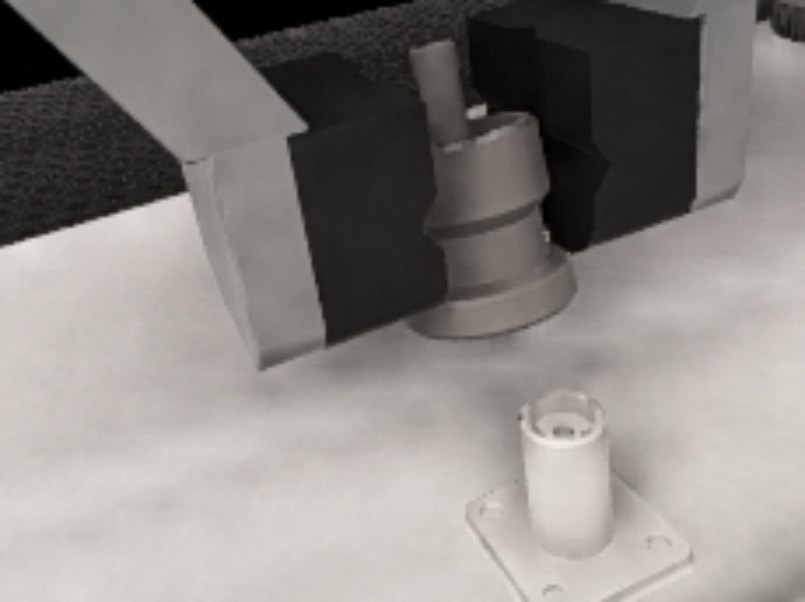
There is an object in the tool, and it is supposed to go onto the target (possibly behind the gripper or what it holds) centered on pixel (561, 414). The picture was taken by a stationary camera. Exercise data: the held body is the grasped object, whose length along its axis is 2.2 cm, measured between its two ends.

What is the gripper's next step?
Tilt the object's top 6° right and 11° towards the camera, pivoting on its lower end. Move the object 5 mm right and 6 mm away from the camera. Then slide it straight on.
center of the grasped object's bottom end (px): [489, 305]
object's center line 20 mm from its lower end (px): [436, 72]
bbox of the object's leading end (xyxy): [404, 273, 578, 343]
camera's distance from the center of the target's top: 8.3 cm
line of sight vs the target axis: 50°
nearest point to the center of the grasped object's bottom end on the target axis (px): [548, 264]
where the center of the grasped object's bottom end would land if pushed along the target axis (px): [509, 461]
